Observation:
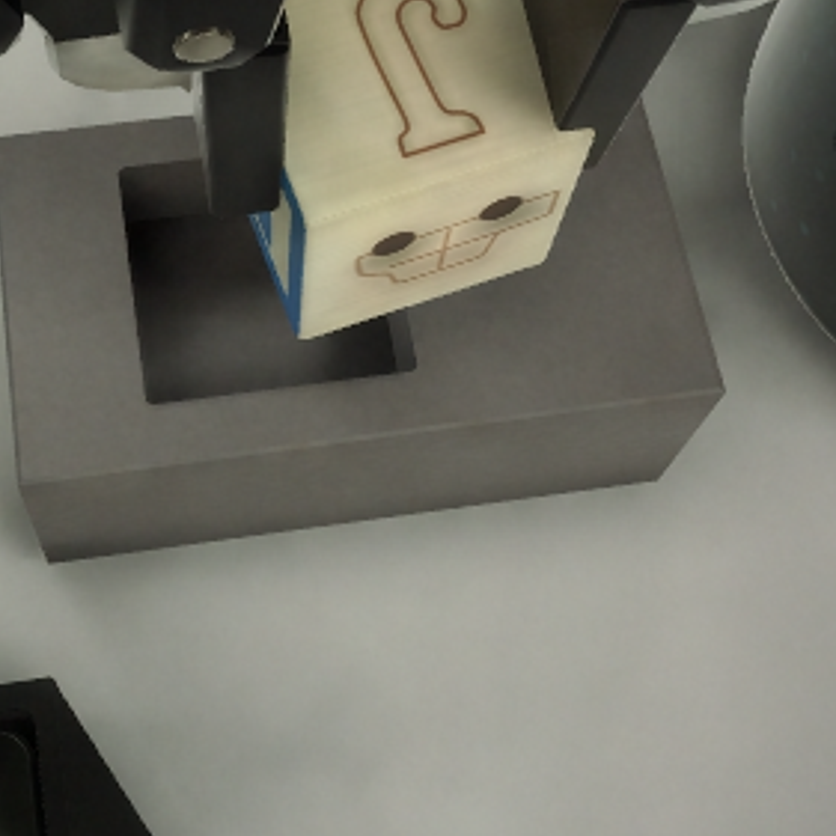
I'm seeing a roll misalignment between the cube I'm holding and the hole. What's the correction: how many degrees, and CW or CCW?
11° CW
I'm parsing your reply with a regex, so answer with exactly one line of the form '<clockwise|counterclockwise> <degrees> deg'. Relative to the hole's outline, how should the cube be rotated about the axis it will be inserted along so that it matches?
clockwise 11 deg
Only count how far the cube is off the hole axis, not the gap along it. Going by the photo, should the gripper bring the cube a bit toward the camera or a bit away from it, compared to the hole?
A bit toward the camera, 4.1 mm.
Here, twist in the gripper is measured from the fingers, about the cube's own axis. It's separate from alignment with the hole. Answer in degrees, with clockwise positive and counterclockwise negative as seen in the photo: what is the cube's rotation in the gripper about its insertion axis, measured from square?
-10°
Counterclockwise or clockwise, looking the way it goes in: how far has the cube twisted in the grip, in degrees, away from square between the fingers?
counterclockwise, 10 degrees
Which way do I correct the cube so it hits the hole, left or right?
left
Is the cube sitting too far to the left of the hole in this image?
No
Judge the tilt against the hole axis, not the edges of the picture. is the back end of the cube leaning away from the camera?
no
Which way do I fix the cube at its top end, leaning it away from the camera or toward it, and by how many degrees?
Away from the camera, 2°
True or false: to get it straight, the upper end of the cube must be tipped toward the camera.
False
